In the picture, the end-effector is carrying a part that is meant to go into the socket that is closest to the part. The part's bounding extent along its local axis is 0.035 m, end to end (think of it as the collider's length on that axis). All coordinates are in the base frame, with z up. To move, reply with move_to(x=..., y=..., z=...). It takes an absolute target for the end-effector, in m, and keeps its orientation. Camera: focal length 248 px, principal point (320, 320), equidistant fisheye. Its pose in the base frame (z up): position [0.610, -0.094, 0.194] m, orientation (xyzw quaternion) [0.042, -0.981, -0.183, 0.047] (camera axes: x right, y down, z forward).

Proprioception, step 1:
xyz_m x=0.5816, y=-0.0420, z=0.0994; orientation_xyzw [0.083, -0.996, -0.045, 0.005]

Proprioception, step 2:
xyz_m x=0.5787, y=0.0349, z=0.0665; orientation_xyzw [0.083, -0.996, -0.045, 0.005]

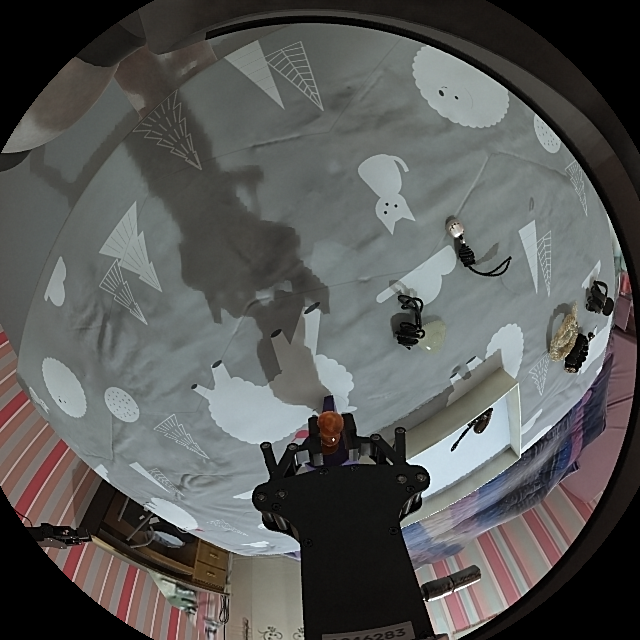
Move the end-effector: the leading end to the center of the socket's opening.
move_to(x=0.5797, y=0.0396, z=0.0646)
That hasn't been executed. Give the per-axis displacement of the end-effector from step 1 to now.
x=-0.0029, y=0.0769, z=-0.0329
